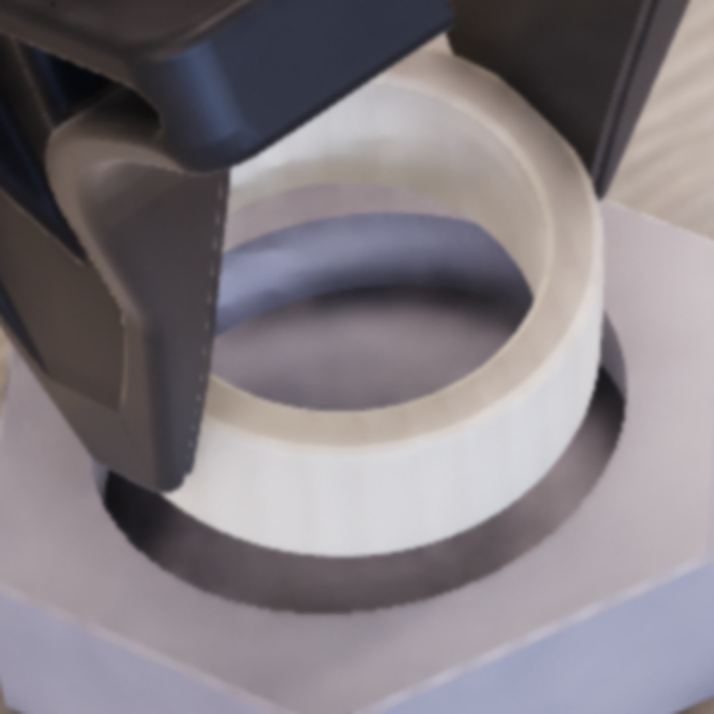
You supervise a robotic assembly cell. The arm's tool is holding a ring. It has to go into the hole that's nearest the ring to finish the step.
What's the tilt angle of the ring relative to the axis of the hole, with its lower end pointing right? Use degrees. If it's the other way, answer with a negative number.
-5.7
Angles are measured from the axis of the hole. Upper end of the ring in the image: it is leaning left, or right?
right
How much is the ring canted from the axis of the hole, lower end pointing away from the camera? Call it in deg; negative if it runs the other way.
9.7
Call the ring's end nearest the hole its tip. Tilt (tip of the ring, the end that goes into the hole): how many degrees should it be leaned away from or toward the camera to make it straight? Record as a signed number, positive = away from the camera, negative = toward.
-9.7°
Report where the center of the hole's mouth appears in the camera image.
(356, 407)
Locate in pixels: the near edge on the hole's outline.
(393, 607)
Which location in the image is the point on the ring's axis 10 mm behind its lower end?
(343, 272)
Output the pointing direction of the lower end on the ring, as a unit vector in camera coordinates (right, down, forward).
[0.03, 0.60, 0.80]
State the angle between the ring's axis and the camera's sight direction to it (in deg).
34.8 degrees
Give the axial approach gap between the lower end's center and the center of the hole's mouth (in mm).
7.8 mm
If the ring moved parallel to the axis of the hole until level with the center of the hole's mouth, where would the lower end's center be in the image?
(356, 407)
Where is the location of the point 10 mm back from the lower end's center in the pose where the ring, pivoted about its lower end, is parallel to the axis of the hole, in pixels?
(328, 259)
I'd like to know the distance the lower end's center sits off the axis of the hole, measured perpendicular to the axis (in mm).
0.0 mm
